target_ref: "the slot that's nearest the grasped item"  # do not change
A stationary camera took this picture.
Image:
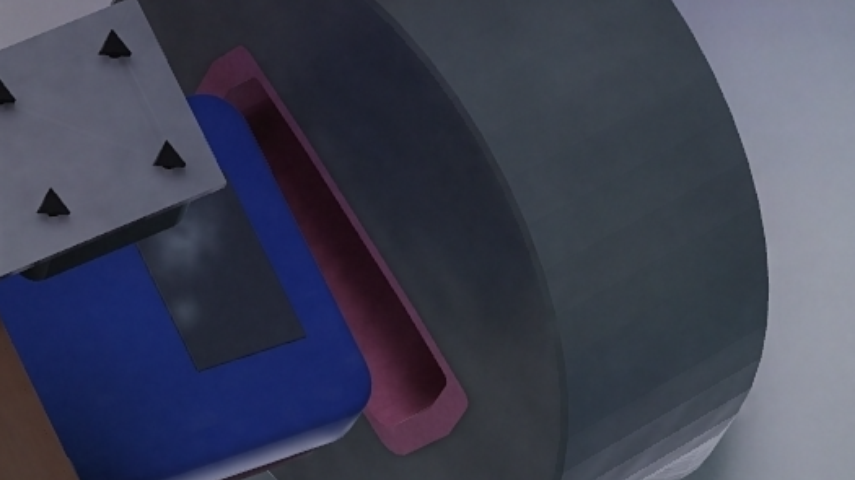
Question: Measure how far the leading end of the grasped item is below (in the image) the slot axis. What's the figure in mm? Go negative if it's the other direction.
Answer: -0.9
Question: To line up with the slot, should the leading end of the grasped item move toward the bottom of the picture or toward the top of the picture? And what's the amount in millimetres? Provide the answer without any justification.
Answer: Down, 0.9 mm
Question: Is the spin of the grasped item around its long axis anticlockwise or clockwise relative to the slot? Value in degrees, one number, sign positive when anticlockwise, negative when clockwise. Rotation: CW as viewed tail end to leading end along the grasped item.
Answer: 1
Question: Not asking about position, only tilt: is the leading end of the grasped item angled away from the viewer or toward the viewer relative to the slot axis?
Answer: Away
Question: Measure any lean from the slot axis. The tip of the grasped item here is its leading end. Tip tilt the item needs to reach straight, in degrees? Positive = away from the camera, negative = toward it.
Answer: -6°
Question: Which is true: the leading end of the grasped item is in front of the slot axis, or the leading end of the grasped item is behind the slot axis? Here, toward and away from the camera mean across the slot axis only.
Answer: In front
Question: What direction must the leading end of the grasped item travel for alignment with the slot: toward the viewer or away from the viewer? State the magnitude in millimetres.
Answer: Away, 4.1 mm
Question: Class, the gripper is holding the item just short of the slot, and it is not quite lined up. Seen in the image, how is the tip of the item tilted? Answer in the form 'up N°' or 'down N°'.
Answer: down 9°
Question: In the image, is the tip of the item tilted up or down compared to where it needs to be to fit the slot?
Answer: down
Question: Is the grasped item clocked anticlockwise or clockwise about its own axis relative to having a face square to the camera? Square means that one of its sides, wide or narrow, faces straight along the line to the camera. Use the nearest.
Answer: Anticlockwise
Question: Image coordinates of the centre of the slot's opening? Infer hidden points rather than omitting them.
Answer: (321, 255)
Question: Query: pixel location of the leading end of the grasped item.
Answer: (281, 270)
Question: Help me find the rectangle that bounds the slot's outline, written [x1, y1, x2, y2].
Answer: [206, 76, 443, 426]
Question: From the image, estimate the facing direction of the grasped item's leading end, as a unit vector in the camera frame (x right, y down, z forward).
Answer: [0.73, -0.24, 0.63]
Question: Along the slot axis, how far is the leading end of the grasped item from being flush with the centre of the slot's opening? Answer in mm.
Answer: 9.9 mm
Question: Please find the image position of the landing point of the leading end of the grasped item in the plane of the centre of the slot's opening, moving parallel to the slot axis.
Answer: (330, 243)
